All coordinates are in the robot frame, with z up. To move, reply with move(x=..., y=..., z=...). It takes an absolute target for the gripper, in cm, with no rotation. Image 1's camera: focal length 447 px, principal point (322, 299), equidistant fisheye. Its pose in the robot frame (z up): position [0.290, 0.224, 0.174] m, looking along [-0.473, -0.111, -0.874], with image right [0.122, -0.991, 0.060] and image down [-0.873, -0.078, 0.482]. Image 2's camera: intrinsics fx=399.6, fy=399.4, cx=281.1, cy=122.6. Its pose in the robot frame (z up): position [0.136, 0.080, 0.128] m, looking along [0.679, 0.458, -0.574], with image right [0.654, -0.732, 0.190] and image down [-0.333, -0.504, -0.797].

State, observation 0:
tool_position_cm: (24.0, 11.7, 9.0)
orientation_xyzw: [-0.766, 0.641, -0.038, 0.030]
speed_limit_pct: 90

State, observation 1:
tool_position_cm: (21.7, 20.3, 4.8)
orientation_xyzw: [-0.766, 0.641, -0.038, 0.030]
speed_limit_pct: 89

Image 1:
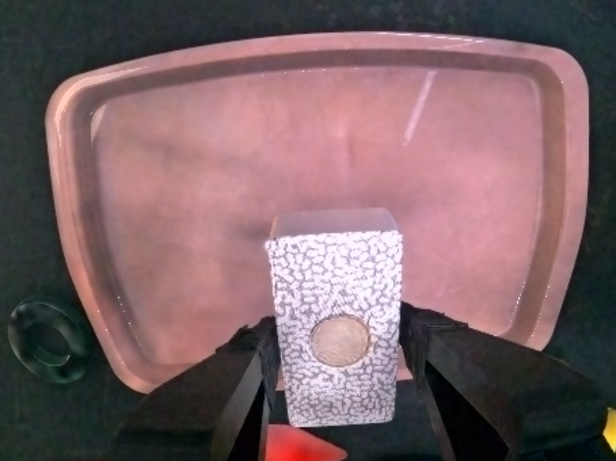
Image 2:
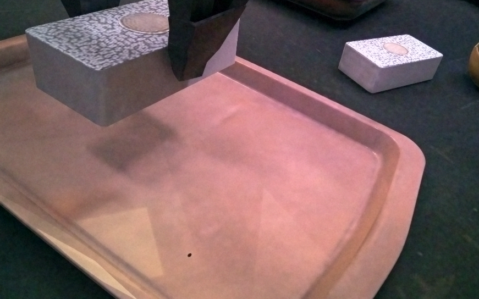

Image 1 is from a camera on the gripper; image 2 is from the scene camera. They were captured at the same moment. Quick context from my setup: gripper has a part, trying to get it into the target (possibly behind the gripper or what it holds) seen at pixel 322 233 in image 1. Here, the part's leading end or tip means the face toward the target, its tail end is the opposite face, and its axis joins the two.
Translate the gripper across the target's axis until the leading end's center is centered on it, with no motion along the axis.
move(x=23.2, y=20.8, z=4.8)

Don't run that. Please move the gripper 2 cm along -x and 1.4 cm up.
move(x=19.7, y=20.3, z=6.2)
